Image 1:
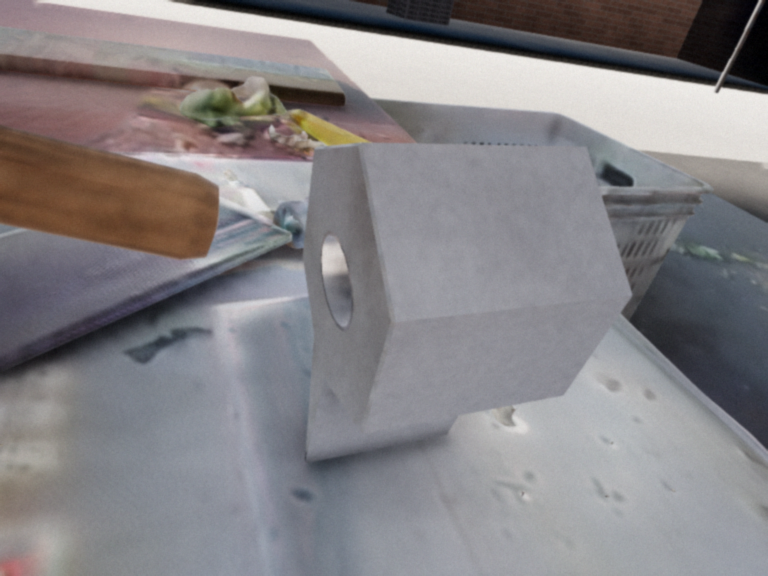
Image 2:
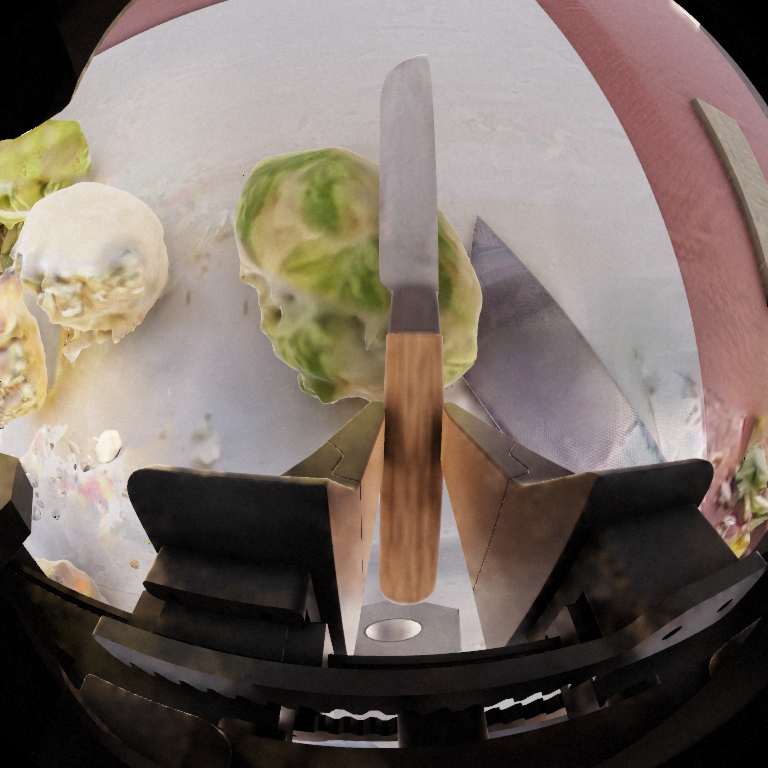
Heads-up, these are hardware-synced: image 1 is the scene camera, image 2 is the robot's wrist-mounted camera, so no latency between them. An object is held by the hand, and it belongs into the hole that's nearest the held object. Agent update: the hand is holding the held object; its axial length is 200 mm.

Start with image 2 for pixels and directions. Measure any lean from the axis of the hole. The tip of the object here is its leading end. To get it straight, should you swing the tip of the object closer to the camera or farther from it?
closer

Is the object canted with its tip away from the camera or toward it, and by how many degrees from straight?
Tip away from the camera, 15°

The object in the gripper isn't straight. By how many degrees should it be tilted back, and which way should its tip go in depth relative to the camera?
15°, tip toward the camera

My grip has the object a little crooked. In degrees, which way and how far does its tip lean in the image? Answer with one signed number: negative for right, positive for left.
5°

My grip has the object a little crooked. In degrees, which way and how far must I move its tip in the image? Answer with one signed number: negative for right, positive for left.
-5°

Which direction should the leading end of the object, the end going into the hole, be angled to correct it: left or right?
right

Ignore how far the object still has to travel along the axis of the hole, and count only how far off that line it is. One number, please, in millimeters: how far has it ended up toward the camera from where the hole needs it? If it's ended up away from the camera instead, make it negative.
+11.7 mm

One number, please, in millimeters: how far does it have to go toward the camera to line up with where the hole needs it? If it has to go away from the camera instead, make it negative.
-11.7 mm

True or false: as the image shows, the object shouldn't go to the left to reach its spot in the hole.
False

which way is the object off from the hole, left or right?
right
